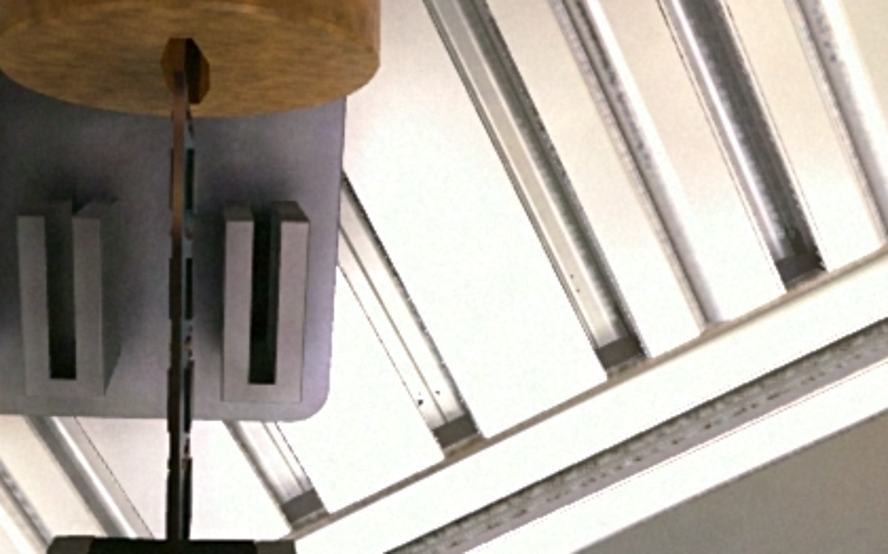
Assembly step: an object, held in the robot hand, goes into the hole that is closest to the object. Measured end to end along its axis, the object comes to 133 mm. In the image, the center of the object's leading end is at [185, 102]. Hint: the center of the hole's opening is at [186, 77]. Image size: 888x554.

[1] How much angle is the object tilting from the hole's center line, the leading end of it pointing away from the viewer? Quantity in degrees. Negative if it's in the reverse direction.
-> 1
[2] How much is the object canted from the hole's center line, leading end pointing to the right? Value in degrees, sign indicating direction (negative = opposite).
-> -1
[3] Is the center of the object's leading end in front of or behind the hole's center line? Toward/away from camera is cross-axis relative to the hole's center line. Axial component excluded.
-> behind
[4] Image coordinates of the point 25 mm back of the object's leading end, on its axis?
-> [182, 273]
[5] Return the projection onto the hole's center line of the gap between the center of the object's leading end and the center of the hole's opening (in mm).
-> 3.0 mm
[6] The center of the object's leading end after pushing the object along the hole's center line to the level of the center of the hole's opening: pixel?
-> [185, 82]
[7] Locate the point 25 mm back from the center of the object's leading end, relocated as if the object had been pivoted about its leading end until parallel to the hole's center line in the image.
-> [180, 273]
